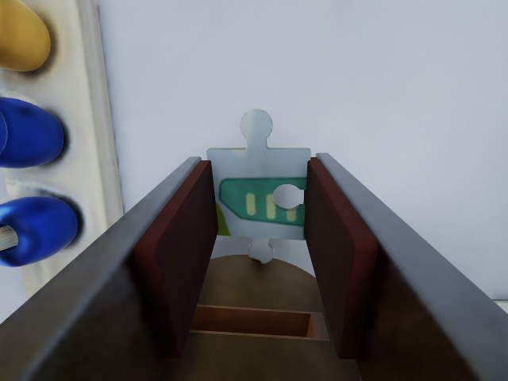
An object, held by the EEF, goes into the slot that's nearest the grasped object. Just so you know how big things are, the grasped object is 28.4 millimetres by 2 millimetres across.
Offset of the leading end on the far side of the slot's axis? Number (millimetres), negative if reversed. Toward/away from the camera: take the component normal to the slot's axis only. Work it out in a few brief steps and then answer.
Leading end at [261, 261], slot at [246, 320]
Gap along the axis ≈ 0.4 mm
Pushed straight in, it lands at [261, 262]
Its miss has a component of 58.0 px further from the camera
Scale that way ≈ 2.51 px/mm
Offset = 58.0 / 2.51 = 23.1 mm
Final answer: +23.1

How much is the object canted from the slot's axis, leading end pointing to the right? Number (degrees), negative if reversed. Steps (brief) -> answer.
Leading end at [261, 261]
30 mm back along its center line: [258, 178]
If it were straight, that would be at [267, 177]
The difference has a component of 9.1 px to the left
At about 3.49 px/mm, that's 9.1 / 3.49 = 2.6 mm
Its tail end leans asin(2.6 / 30) = 5° that way, so its leading end points to the right
Final answer: +5

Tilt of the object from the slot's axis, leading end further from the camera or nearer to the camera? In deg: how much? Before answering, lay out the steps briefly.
Leading end at [261, 261]
30 mm back along its center line: [258, 178]
If it were straight, that would be at [267, 177]
The difference has a component of 1.3 px nearer to the camera
At about 1.18 px/mm, that's 1.3 / 1.18 = 1.1 mm
Its tail end leans asin(1.1 / 30) = 2° that way, so its leading end points further from the camera
Final answer: further, 2 degrees

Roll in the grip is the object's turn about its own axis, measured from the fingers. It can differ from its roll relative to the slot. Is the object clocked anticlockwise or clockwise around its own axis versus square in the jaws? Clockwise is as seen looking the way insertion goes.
clockwise

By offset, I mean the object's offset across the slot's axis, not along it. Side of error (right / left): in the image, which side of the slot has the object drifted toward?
Right

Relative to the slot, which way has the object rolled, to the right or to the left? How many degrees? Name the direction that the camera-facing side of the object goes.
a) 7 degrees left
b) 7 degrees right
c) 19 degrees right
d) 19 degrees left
a

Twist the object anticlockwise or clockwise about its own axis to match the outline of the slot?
anticlockwise
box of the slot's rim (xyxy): [176, 305, 315, 337]
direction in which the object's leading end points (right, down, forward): [0.04, 0.91, 0.42]
